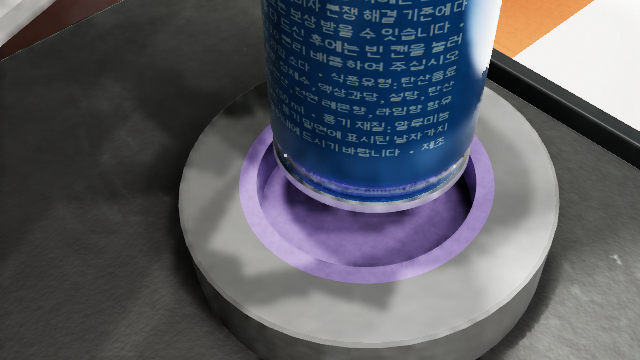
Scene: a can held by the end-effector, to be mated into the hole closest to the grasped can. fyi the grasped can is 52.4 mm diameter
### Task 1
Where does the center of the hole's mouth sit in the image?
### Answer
(365, 175)
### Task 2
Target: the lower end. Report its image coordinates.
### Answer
(370, 141)
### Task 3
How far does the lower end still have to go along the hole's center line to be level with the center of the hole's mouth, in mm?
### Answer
3.6 mm
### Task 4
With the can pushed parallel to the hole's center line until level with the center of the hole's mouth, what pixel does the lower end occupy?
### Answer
(370, 151)
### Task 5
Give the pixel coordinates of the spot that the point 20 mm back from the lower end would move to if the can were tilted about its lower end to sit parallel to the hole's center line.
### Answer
(370, 84)
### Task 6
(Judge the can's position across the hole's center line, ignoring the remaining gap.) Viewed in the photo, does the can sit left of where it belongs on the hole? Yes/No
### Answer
No
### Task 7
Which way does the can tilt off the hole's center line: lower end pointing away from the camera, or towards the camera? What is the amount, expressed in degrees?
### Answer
4 degrees towards
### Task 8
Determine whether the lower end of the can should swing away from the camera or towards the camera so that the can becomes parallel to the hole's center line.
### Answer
away
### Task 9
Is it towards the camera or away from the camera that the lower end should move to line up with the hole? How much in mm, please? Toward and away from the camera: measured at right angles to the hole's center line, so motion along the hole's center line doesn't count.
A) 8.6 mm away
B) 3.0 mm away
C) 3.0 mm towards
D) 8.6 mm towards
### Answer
D
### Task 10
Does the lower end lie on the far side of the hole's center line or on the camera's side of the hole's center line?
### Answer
far side
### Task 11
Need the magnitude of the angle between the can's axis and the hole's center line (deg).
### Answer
5
